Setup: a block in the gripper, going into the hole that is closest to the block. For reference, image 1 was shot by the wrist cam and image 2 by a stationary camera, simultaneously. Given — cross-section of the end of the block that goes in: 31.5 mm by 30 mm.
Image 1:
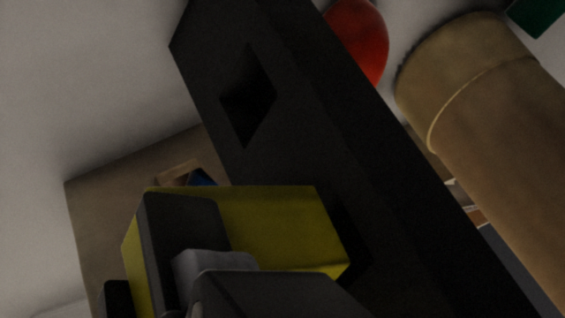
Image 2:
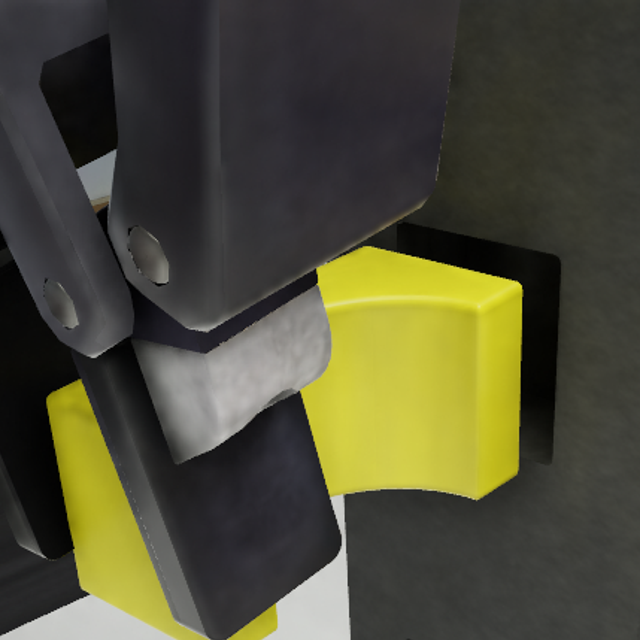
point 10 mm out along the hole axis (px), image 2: (426, 364)
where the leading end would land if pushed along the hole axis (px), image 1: (326, 245)
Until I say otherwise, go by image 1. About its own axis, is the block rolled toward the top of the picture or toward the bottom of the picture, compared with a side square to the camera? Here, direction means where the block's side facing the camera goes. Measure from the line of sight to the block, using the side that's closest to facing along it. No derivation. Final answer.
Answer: up
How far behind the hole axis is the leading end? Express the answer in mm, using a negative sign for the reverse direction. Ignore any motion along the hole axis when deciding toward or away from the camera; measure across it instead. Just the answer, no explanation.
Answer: 0.4
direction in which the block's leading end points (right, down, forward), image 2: [0.71, -0.44, 0.55]
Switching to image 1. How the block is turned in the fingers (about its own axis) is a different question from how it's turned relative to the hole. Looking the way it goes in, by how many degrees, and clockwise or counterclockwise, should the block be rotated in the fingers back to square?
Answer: It should be rotated 8° counterclockwise back to square.
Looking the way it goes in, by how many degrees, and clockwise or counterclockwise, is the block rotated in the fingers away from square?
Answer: It's rotated 8° clockwise away from square.
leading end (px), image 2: (442, 359)
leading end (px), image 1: (312, 246)
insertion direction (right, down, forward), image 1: [0.78, 0.02, 0.62]
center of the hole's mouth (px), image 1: (327, 246)
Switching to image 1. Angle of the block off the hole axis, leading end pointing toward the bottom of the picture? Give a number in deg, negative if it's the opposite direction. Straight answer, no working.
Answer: 0
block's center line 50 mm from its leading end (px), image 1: (175, 260)
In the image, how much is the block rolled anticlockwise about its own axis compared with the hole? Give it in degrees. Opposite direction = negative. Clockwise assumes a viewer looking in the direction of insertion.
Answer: -1
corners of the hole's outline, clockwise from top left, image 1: (329, 180), (376, 261), (324, 311), (285, 233)
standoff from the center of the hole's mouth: 6.6 mm
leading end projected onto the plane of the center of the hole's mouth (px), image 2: (472, 346)
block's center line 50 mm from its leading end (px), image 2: (193, 498)
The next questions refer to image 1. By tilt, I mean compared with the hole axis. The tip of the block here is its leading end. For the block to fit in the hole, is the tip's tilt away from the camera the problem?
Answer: No
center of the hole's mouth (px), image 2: (471, 343)
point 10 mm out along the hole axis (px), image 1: (305, 248)
